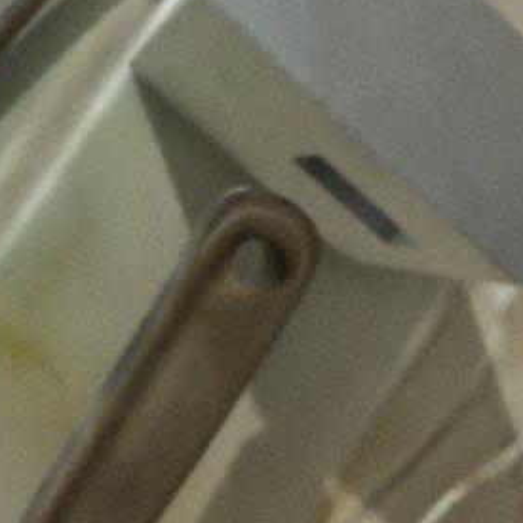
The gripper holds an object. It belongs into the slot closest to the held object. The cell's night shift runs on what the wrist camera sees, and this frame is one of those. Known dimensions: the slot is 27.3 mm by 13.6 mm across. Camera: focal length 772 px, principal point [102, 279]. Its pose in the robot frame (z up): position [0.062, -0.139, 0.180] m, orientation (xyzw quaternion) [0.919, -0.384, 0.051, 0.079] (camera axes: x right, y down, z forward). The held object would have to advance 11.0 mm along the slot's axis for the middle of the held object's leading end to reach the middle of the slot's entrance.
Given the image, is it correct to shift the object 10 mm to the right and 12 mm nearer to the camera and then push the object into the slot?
No. That move goes the wrong way. Swing the object's tail end 6° to the left and 3° nearer to the camera, pivoting on its leading end. Shift the object 10 mm to the right and 12 mm further from the camera. Then guide it straight in.
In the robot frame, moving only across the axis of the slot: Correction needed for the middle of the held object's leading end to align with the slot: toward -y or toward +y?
-y
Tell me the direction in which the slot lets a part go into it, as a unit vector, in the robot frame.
[1.00, 0.10, 0.00]
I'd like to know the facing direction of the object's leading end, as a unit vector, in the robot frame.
[0.98, 0.20, 0.01]
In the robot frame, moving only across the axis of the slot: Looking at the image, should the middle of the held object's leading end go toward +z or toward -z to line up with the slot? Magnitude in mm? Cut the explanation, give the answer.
-z, 8 mm
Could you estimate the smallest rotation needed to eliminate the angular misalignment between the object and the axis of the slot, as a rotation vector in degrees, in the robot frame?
[0, 1, -6]
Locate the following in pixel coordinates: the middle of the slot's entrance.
[354, 202]
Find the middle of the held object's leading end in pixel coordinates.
[285, 201]
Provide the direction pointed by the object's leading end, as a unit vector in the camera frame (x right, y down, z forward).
[0.54, -0.84, -0.01]
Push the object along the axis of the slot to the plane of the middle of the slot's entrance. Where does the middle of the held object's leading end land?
[323, 154]
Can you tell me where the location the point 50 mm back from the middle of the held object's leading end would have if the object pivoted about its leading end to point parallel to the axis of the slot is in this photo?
[111, 418]
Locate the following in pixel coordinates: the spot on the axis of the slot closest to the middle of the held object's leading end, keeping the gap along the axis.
[319, 246]
